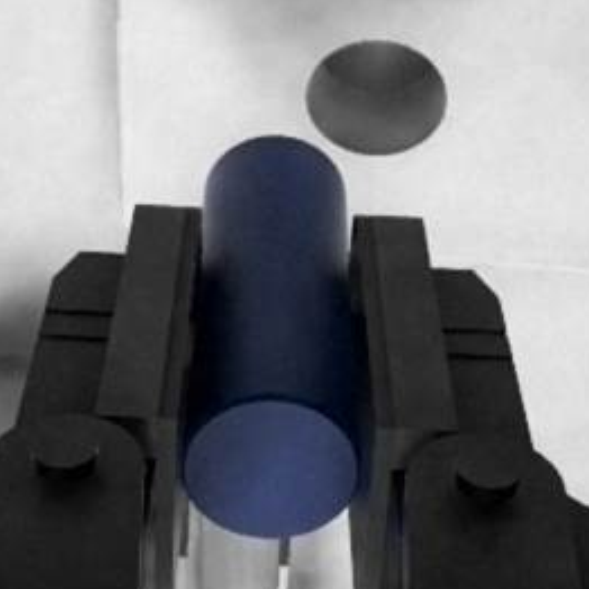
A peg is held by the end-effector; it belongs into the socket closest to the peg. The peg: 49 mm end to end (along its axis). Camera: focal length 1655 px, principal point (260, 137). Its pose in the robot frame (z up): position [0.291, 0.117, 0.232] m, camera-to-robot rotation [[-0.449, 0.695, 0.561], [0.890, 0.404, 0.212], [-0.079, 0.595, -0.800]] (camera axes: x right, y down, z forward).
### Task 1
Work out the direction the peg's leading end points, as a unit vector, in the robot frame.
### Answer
[0.17, 0.01, -0.99]
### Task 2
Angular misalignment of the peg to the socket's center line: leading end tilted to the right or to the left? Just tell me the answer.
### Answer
left
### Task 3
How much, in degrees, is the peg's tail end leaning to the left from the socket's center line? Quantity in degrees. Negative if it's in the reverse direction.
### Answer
-3.3
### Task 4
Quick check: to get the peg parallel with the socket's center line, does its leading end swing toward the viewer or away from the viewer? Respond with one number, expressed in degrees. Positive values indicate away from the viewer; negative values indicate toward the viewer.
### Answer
-9.3
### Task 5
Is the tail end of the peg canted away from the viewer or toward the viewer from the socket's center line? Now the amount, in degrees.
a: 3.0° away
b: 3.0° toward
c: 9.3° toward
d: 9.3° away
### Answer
c
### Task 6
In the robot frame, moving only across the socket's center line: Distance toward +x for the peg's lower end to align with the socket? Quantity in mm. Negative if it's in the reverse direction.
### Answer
-7
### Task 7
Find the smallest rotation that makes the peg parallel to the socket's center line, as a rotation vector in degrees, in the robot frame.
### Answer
[-1, 10, 0]
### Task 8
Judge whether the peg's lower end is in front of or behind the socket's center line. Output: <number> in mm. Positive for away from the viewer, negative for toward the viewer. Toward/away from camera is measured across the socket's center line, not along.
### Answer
+3
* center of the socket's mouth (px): (376, 99)
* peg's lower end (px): (274, 196)
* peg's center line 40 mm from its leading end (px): (271, 409)
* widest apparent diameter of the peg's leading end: 142 px
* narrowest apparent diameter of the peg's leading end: 123 px
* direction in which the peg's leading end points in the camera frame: [0.01, -0.46, 0.89]
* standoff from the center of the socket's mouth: 16 mm
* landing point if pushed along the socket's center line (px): (284, 112)
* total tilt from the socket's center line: 9.8°
